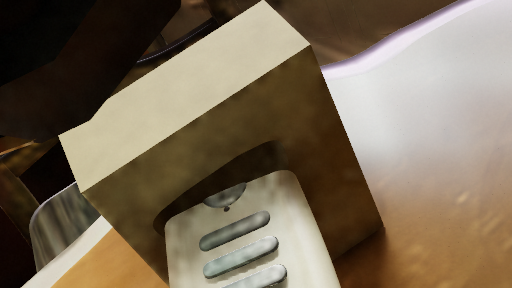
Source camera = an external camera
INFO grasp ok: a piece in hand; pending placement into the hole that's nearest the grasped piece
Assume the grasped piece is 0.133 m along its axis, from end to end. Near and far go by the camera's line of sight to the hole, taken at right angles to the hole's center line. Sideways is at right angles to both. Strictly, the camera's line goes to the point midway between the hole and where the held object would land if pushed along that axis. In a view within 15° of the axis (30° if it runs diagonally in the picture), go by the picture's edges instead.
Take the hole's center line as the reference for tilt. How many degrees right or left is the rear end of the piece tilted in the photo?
13° left.
